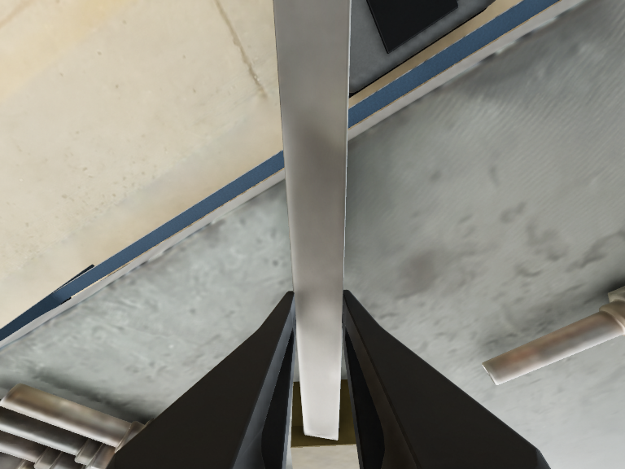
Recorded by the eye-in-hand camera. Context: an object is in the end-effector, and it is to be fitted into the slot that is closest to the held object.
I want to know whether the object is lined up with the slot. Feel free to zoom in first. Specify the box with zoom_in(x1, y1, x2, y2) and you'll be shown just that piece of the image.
zoom_in(250, 329, 390, 469)
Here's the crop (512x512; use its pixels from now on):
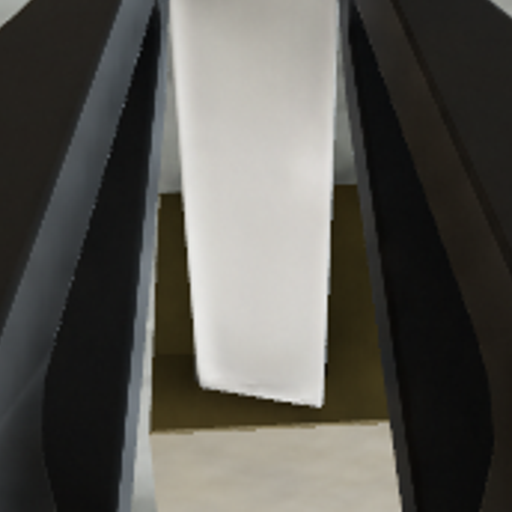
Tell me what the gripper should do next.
Turn the object 11° counterclockwise, as seen from its back end. Shift the object 3.5 mm farther from the camera. Then slide it straight in.
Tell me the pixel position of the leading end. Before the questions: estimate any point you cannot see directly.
(261, 381)
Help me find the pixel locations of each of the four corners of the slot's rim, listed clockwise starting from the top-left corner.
(194, 338), (324, 332), (329, 376), (194, 383)
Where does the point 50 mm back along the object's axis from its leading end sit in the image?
(256, 156)
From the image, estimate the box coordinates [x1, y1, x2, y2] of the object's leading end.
[198, 354, 324, 409]
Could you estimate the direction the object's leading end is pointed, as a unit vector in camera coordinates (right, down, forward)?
[0.03, 0.91, 0.41]
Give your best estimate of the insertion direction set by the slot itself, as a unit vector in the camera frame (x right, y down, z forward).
[0.02, 0.91, 0.42]
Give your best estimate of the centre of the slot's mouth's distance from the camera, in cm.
18.7 cm
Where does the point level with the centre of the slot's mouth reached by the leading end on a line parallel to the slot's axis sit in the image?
(261, 381)
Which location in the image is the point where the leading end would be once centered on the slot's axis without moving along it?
(260, 356)
